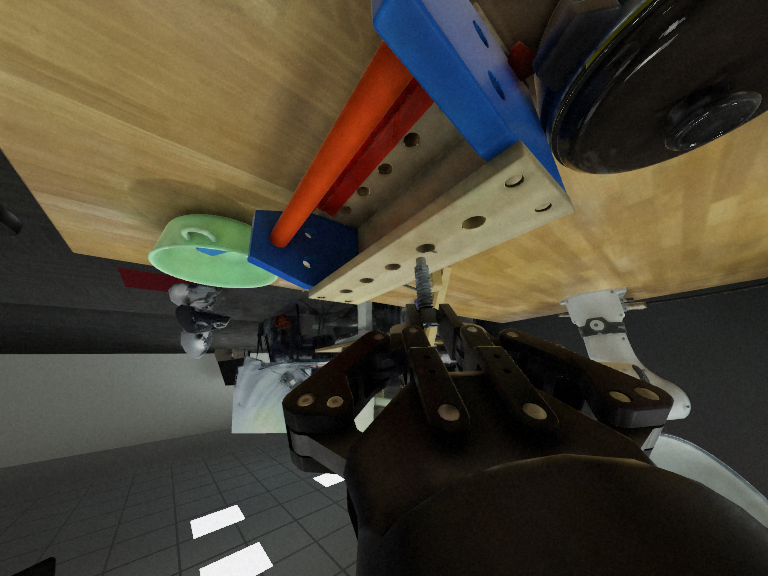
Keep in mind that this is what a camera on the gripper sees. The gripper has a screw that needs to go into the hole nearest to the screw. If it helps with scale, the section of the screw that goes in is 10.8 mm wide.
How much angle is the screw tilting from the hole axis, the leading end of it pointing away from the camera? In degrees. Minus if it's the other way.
1
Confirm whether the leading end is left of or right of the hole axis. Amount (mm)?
left, 4.6 mm
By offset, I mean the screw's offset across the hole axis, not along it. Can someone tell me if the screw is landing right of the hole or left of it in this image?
It's landing left of it.
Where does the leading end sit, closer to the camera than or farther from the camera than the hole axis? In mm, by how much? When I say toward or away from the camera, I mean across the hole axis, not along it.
farther, 2.1 mm
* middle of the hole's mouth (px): [425, 248]
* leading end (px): [420, 258]
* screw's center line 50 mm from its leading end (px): [427, 323]
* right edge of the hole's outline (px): [435, 247]
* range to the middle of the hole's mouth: 18.7 cm
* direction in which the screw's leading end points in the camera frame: [-0.04, -0.94, 0.33]
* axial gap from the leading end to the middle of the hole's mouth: 6.6 mm
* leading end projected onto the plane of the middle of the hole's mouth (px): [419, 250]
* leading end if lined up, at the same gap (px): [426, 256]
